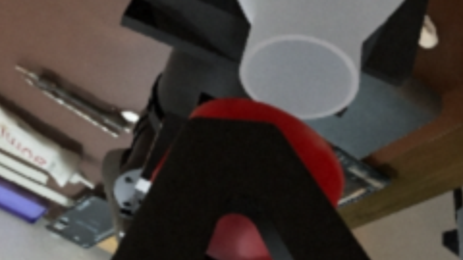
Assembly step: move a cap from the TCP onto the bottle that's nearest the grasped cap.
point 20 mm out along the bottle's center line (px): (283, 157)
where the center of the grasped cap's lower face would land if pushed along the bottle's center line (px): (279, 81)
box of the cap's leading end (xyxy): [188, 96, 344, 212]
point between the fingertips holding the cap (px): (222, 172)
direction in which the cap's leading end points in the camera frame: [0.42, -0.67, 0.61]
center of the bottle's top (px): (297, 80)
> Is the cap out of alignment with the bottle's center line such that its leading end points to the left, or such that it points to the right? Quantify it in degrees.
right, 12°
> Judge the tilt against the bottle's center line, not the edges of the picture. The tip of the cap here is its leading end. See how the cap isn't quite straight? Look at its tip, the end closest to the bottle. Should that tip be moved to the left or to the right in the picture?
Left
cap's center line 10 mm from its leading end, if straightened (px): (252, 205)
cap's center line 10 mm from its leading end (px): (240, 201)
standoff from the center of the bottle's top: 20.3 mm
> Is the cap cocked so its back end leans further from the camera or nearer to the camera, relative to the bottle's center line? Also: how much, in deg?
nearer, 1°
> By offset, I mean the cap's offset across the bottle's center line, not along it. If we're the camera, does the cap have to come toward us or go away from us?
toward us
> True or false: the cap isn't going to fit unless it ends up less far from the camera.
True
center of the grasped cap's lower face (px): (262, 159)
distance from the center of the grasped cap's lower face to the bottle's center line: 3.9 mm
